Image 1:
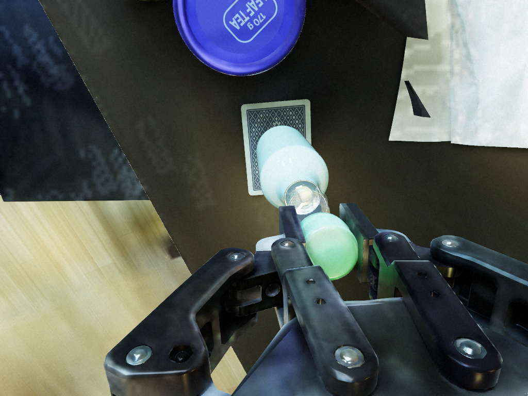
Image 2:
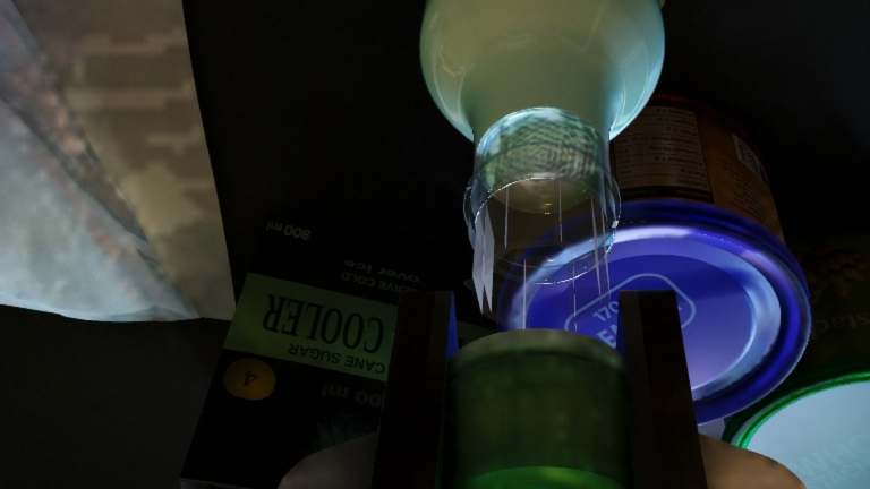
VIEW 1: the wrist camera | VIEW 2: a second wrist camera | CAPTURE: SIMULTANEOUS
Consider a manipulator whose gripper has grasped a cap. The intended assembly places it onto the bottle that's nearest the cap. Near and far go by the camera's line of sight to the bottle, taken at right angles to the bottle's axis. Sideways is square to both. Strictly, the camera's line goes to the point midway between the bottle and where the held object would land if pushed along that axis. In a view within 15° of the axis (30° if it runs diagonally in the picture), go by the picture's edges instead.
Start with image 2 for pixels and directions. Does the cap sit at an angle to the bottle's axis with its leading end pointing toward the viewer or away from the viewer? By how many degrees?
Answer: 10° toward
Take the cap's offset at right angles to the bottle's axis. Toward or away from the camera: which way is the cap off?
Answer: Toward the camera
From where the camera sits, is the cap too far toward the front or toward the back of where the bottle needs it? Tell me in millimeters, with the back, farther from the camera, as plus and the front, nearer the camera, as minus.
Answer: -1.7 mm
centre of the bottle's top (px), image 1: (311, 218)
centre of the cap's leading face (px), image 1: (321, 238)
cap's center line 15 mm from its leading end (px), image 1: (327, 249)
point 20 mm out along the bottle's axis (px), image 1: (319, 236)
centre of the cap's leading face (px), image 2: (535, 382)
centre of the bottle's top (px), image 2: (541, 289)
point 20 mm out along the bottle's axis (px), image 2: (542, 393)
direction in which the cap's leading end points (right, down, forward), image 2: [0.04, -0.77, 0.63]
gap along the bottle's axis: 19.5 mm
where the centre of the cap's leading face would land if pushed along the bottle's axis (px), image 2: (535, 281)
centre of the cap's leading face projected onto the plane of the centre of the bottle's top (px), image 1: (313, 221)
